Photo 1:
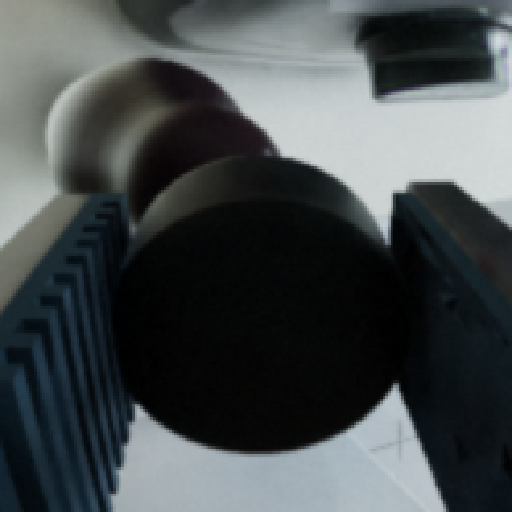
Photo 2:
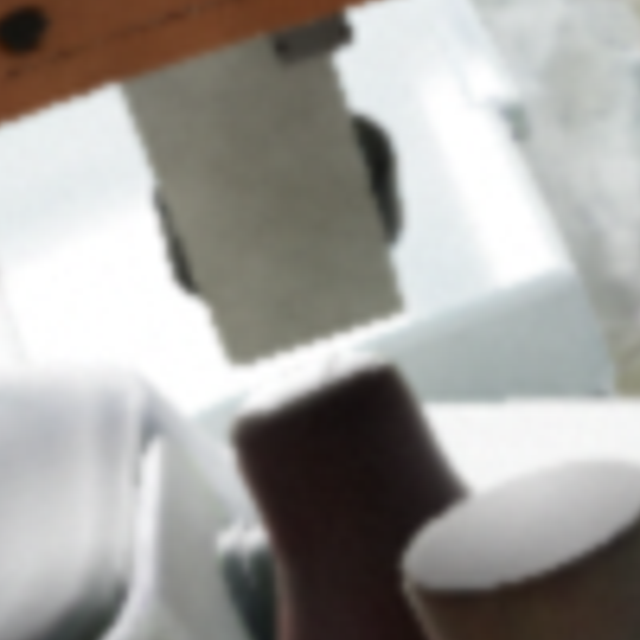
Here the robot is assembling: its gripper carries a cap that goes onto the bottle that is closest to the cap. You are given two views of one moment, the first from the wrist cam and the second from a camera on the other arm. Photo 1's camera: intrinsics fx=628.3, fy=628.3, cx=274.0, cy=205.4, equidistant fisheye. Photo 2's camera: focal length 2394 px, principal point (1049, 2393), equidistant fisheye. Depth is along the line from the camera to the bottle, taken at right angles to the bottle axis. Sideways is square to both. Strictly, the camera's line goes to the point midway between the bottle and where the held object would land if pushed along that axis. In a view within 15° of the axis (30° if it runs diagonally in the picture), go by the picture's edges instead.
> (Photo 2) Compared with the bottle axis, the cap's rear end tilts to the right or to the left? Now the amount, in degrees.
Right, 10°
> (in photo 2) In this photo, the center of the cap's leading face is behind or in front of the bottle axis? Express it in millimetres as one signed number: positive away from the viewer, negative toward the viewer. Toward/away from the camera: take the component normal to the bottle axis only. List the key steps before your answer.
Photo 2: leading end at (287, 243), bottle at (303, 384)
Photo 1: leading end at (257, 277), bottle at (219, 194)
Let g be the gap along the axis, d the offset away from photo 2's camera, and s the offset to the right in photo 2
s ≈ 6.1 mm
In photo 2 it looks 20.6 mm out along the axis: 0.94 g + 0.35 d = 20.6
In photo 1 it looks 8.7 mm out along the axis: 0.32 g + 0.74 d + 0.59 s = 8.7
Solving: g = 23.1 mm, d = -3.1 mm
=> -3.1
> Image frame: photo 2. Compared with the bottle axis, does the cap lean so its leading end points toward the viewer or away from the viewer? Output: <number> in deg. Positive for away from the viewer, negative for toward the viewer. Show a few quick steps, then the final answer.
If it were straight, the cap would be seen about 73° from end-on
It's seen about 54° from end-on
Its rear end leans 73 - 54 = 19° toward the viewer, so its leading end points away from the viewer
=> +19
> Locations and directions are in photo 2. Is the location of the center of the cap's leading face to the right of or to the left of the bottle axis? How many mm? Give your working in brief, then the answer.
Leading end at (287, 243), bottle at (303, 384)
Gap along the axis ≈ 23.1 mm
Pushed straight on, it lands at (347, 371)
Its miss has a component of 44.8 px to the right
Scale that way ≈ 7.32 px/mm
Offset = 44.8 / 7.32 = 6.1 mm
=> Right, 6.1 mm
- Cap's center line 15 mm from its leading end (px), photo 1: (261, 349)
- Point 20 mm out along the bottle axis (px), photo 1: (265, 218)
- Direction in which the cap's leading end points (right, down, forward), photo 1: [-0.05, -0.38, 0.92]
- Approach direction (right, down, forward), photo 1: [-0.36, -0.17, 0.92]
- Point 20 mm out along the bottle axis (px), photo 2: (250, 274)
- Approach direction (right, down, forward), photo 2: [0.18, 0.27, 0.95]
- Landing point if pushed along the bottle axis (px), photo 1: (207, 236)
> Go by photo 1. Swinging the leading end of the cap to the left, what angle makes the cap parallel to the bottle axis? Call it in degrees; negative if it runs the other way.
+18
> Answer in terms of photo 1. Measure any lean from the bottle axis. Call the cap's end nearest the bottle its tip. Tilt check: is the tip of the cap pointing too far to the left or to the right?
right
